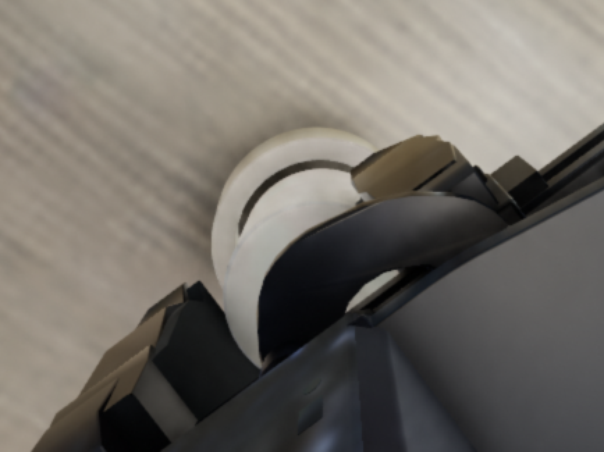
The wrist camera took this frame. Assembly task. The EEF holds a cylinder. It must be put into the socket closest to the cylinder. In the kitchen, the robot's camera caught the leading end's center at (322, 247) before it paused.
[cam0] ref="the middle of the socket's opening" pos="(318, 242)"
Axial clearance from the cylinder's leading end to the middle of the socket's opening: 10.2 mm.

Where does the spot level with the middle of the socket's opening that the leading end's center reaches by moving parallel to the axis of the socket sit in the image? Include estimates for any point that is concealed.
(318, 233)
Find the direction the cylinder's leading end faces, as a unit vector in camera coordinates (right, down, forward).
[-0.05, -0.04, 1.00]
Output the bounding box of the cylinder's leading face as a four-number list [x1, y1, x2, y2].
[242, 168, 401, 324]
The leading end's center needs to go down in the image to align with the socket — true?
yes
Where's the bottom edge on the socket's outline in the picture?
(319, 324)
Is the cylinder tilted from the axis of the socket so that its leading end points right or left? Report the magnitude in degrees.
4° right
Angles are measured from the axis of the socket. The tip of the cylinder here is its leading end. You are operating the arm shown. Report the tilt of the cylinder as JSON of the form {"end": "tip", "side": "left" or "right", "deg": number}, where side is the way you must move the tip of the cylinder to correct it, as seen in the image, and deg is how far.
{"end": "tip", "side": "left", "deg": 4}
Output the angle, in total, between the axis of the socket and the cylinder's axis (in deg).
5
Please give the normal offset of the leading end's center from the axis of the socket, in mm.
1.7
